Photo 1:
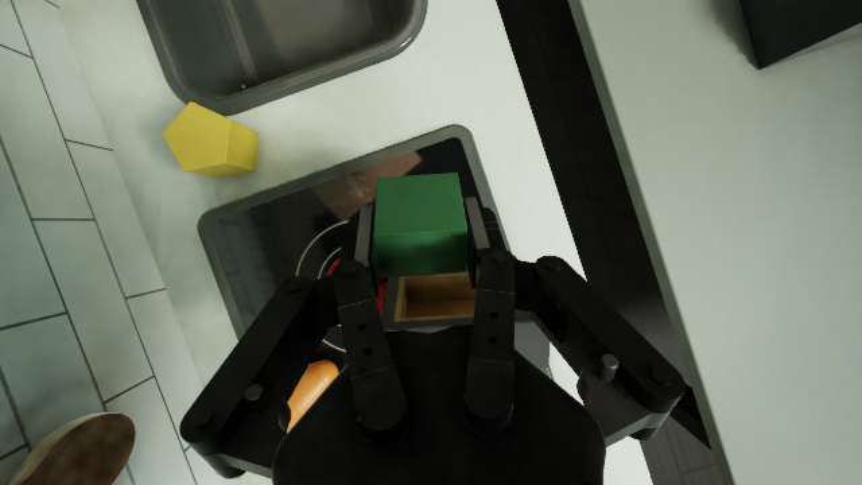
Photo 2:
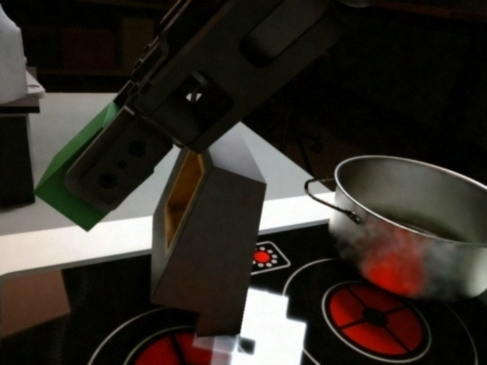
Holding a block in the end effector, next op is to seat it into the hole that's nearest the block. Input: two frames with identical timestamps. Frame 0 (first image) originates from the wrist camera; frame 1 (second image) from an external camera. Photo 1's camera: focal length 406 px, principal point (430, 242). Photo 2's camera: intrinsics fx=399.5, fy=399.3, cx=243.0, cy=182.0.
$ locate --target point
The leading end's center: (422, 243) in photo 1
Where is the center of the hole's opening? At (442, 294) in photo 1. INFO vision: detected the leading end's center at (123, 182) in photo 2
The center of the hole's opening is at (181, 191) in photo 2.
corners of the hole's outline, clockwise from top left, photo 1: (404, 278), (478, 274), (489, 313), (400, 318)
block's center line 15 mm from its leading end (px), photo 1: (420, 220)
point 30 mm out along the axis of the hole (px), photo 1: (439, 237)
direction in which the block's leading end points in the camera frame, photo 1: [0.04, 0.70, 0.72]
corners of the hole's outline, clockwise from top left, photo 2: (194, 139), (201, 174), (167, 249), (166, 205)
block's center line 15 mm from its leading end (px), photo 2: (96, 160)
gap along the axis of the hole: 27.5 mm
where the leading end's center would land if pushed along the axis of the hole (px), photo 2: (182, 200)
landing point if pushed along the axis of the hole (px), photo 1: (425, 295)
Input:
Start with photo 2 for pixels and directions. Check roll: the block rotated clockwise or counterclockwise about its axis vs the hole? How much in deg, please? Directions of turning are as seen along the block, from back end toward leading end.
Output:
1° counterclockwise
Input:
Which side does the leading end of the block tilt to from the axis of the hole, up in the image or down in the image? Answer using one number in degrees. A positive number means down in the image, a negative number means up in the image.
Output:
22
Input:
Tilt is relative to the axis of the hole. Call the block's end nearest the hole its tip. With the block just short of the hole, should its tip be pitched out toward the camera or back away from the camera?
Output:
Out toward the camera
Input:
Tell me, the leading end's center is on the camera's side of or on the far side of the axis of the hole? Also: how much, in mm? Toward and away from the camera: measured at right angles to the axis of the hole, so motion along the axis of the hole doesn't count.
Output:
7.7 mm to the camera's side
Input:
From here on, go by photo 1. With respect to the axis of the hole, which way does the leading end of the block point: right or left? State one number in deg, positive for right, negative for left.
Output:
0
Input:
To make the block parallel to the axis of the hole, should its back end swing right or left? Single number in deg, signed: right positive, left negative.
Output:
0
